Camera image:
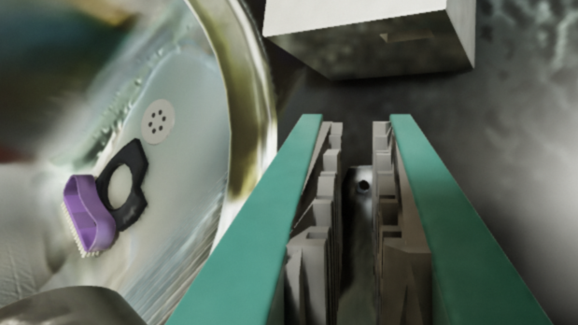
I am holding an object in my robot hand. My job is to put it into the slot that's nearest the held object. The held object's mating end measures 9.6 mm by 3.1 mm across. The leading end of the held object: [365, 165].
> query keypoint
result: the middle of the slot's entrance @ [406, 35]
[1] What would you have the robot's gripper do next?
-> Swing the object's tail end 14° toward the viewer, pivoting on its leading end. Twist it 14° anticlockwise, as seen from its tail end. Shift the object 7.2 mm to the right and 2.5 mm away from the viewer. Then guide it straight in.
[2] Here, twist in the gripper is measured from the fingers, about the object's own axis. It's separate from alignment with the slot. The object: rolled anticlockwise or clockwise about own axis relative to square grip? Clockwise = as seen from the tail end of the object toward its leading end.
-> anticlockwise
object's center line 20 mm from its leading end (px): [358, 259]
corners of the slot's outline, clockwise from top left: [379, 34], [429, 27], [434, 37], [386, 42]
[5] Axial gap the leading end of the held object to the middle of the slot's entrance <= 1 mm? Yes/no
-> no
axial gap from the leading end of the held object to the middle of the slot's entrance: 30.3 mm
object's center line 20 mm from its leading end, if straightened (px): [358, 265]
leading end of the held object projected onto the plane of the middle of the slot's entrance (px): [374, 29]
